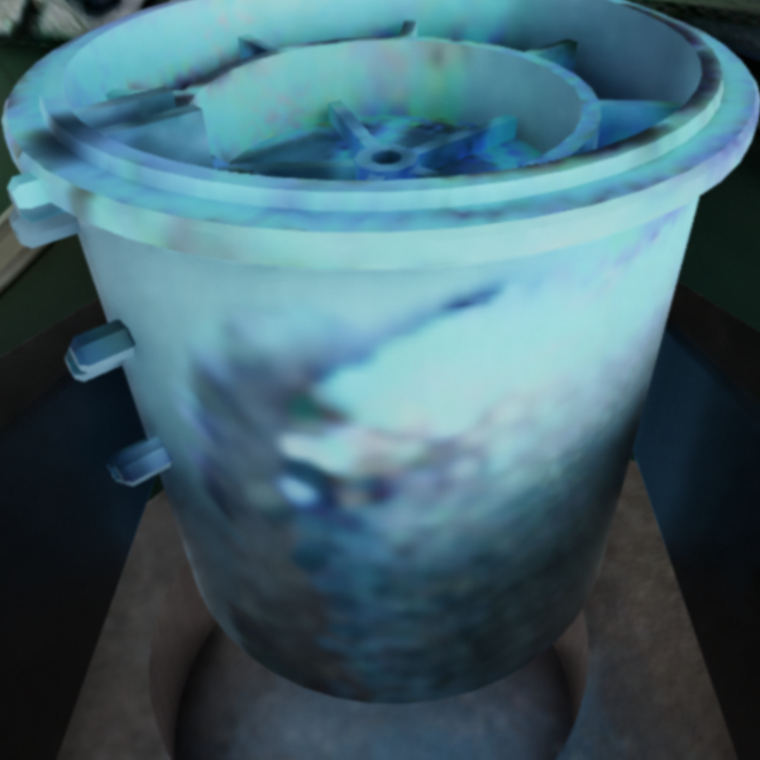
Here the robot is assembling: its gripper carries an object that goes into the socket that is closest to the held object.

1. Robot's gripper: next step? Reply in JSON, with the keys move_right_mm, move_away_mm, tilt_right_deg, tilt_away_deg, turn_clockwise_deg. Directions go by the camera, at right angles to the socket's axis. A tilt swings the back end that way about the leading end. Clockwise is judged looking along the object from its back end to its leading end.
{"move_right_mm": -4.0, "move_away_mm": -4.1, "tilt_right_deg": 0, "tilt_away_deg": 7, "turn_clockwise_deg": 0}
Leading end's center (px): (396, 492)
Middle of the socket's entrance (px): (370, 611)
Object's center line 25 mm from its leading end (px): (392, 337)
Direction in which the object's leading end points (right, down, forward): [0.02, 0.80, 0.60]
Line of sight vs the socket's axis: 37°
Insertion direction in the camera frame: [0.01, 0.87, 0.50]
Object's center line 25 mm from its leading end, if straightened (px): (392, 321)
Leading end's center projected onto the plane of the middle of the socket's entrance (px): (399, 583)
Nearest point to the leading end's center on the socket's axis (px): (365, 519)
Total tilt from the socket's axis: 7°
